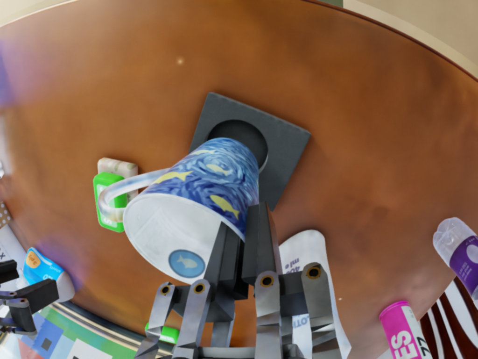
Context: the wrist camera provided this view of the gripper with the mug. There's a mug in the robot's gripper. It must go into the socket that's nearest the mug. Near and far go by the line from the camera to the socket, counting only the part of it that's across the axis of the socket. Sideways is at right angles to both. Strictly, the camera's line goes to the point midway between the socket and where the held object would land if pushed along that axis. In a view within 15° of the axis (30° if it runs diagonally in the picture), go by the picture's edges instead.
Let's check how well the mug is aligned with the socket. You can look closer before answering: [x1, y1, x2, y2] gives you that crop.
[130, 80, 340, 290]
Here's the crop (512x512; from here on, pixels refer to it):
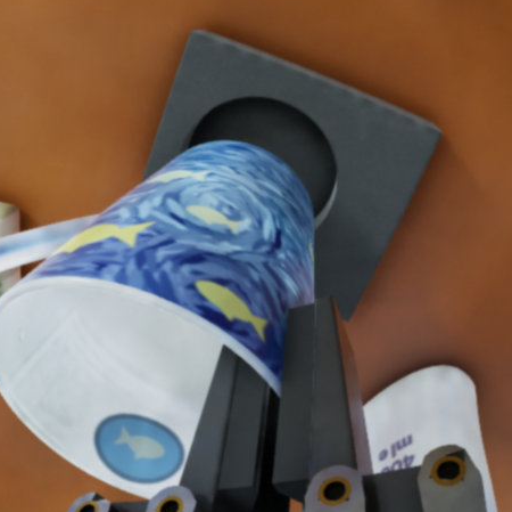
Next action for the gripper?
Tilt the mug's tail end 14° closer to the camera, pivoting on its leading end. Move the mug 1.1 mm right and 10.3 mm closer to the camera. Then push it straight in.
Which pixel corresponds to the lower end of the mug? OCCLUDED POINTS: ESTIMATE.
(236, 209)
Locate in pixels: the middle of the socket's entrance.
(255, 177)
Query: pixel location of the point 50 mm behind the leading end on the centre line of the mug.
(197, 286)
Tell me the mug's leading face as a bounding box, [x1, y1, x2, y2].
[164, 139, 313, 271]
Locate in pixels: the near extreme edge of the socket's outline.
(292, 105)
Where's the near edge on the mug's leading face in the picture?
(267, 148)
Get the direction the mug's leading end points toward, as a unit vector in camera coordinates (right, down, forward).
[0.23, -0.57, 0.79]
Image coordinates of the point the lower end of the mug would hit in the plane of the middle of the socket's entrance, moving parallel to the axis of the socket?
(243, 195)
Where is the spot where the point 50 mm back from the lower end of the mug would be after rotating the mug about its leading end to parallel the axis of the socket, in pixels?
(211, 258)
